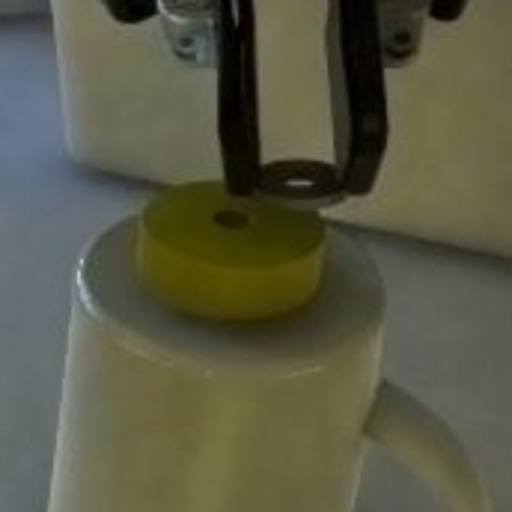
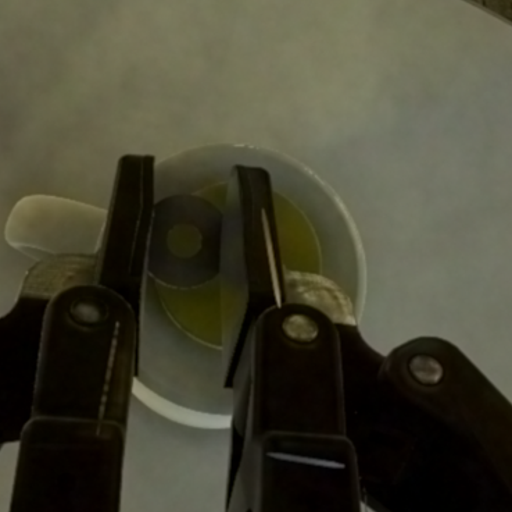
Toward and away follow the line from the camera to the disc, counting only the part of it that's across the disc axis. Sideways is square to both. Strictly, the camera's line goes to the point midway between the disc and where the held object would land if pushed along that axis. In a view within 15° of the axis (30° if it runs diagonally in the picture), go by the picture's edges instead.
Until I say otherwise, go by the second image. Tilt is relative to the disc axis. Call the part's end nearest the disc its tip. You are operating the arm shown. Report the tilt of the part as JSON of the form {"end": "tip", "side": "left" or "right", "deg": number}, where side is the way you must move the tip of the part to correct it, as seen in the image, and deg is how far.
{"end": "tip", "side": "right", "deg": 5}

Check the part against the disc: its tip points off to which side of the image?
Left

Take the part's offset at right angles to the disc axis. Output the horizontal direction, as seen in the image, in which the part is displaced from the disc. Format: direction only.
left

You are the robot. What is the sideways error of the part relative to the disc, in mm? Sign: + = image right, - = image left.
-11.5 mm

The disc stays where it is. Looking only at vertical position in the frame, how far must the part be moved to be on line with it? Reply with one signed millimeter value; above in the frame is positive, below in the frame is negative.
-3.2 mm

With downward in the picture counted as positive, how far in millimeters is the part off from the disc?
-3.2 mm
